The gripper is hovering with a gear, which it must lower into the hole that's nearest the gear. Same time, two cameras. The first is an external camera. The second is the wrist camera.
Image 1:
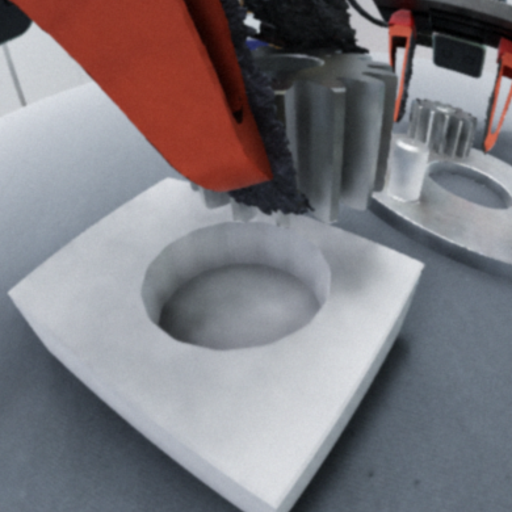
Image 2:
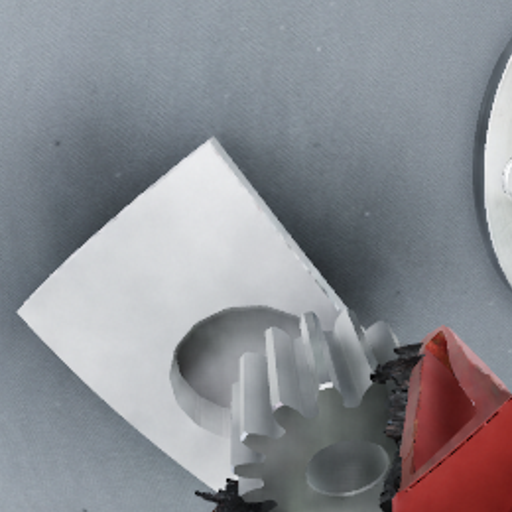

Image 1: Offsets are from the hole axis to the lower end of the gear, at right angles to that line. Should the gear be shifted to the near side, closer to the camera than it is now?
Yes

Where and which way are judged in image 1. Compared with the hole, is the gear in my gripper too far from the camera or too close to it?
It's too far from the camera.

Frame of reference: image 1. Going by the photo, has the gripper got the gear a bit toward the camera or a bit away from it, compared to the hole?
A bit away from the camera, 12.5 mm.

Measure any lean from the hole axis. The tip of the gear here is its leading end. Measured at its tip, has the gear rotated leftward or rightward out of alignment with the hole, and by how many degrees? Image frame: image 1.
Rightward, 2°

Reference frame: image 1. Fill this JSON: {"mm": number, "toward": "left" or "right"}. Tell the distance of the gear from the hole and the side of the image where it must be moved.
{"mm": 12.9, "toward": "left"}

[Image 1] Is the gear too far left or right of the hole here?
right

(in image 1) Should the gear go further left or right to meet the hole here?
left

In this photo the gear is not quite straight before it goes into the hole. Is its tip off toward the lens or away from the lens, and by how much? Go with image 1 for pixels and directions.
Away from the lens, 4°

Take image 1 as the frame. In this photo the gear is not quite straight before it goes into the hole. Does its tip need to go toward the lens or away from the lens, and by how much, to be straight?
Toward the lens, 4°

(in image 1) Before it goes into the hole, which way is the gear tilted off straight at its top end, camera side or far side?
Camera side
